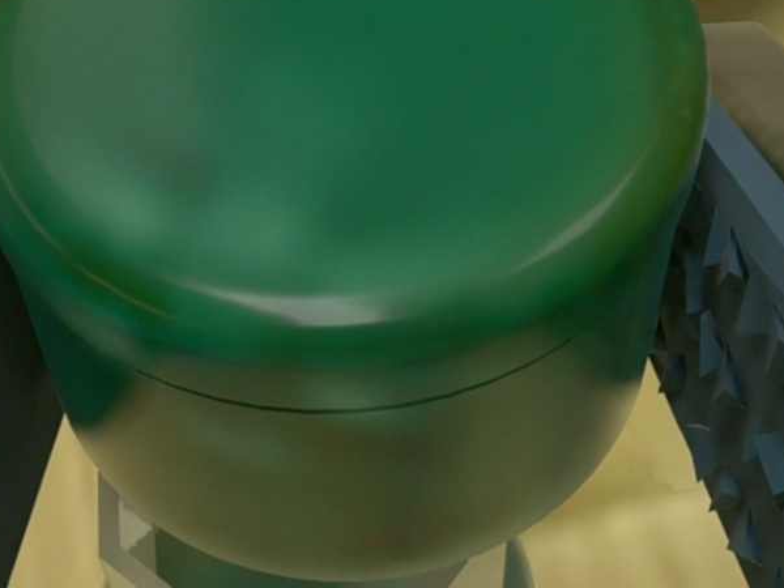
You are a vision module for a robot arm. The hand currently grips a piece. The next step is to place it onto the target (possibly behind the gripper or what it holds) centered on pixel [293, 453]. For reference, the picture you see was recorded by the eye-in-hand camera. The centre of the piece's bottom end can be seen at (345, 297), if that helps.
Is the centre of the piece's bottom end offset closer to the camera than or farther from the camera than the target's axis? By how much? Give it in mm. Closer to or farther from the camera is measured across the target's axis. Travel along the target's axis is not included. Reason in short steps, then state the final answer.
Bottom at (345, 297), target at (293, 453)
Gap along the axis ≈ 19.0 mm
Pushed straight on, it lands at (355, 455)
Its miss has a component of 8.0 px closer to the camera
Scale that way ≈ 13.52 px/mm
Offset = 8.0 / 13.52 = 0.6 mm
Answer: closer, 0.6 mm
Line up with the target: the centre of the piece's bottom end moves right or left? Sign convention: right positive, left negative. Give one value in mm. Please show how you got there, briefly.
Bottom at (345, 297), target at (293, 453)
Gap along the axis ≈ 19.0 mm
Pushed straight on, it lands at (355, 455)
Its miss has a component of 61.8 px right
Scale that way ≈ 14.86 px/mm
Offset = 61.8 / 14.86 = 4.2 mm
Answer: -4.2
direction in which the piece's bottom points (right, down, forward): [0.07, 0.66, 0.75]
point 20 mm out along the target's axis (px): (272, 286)
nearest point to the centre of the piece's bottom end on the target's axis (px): (273, 296)
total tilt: 0°
